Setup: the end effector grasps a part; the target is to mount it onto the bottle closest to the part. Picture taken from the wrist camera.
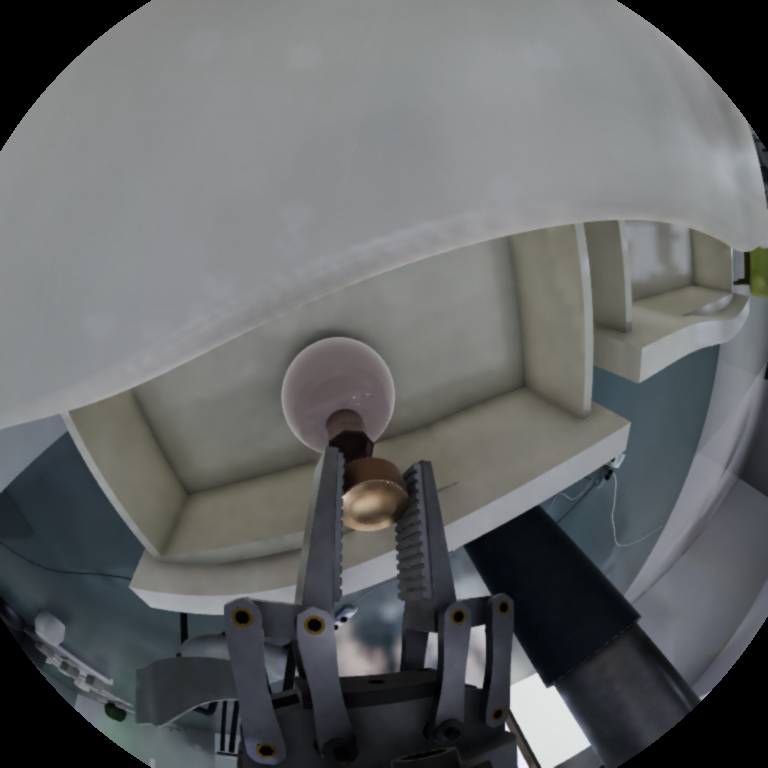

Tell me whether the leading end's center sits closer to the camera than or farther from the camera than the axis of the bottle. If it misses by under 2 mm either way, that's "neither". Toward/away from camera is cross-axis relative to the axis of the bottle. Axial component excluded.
neither
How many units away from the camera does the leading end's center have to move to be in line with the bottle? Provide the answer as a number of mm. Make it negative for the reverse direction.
-1.4
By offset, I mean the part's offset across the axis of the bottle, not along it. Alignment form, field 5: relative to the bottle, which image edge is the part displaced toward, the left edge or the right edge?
Right edge
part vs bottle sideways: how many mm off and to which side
3.7 mm, right
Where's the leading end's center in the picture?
[367, 483]
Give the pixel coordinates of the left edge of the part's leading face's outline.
[333, 491]
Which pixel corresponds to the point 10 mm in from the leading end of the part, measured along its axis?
[371, 500]
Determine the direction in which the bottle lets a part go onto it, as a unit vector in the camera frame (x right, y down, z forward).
[-0.22, -0.32, 0.92]
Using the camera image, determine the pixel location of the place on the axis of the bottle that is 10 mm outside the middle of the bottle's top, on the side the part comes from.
[353, 461]
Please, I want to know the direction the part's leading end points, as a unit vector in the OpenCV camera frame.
[-0.19, -0.42, 0.89]
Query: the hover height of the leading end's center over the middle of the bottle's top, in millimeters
26.8 mm
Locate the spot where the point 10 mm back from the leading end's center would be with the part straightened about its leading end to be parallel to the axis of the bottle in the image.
[372, 498]
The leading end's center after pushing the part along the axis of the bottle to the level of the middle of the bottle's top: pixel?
[358, 451]
